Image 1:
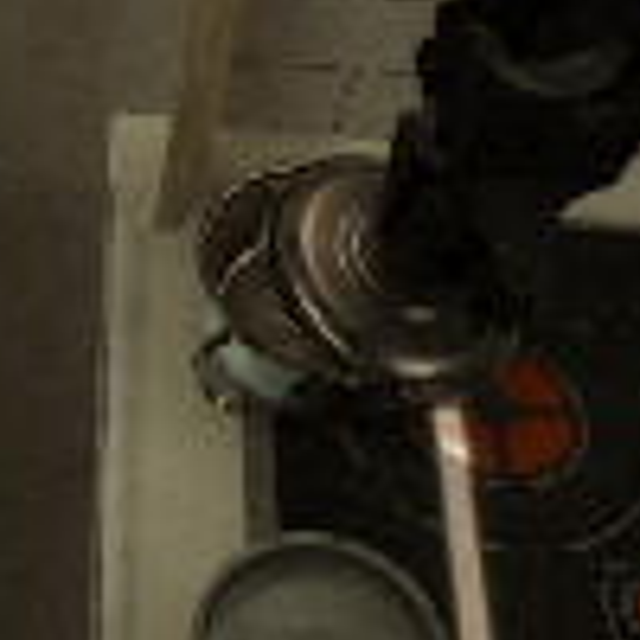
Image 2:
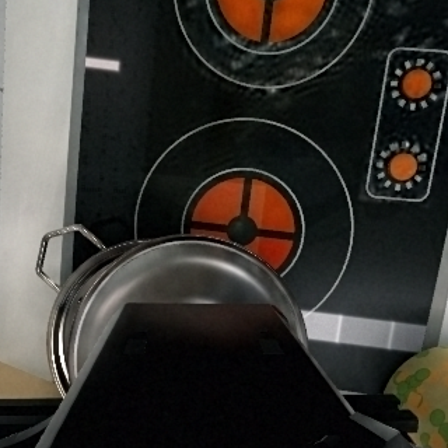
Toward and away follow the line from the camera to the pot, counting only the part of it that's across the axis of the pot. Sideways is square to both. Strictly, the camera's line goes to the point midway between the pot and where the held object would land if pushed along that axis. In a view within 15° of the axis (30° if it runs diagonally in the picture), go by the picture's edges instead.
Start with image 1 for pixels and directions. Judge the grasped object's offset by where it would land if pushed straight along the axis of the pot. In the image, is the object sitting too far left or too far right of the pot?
Right
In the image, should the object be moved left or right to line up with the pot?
Left
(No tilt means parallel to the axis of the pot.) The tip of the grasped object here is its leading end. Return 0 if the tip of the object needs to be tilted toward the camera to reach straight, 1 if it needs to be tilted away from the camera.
0
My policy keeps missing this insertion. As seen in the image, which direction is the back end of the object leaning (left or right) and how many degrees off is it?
Right, 14 degrees
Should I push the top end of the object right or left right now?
Left
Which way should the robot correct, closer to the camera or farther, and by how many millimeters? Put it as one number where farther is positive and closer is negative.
+11.6 mm
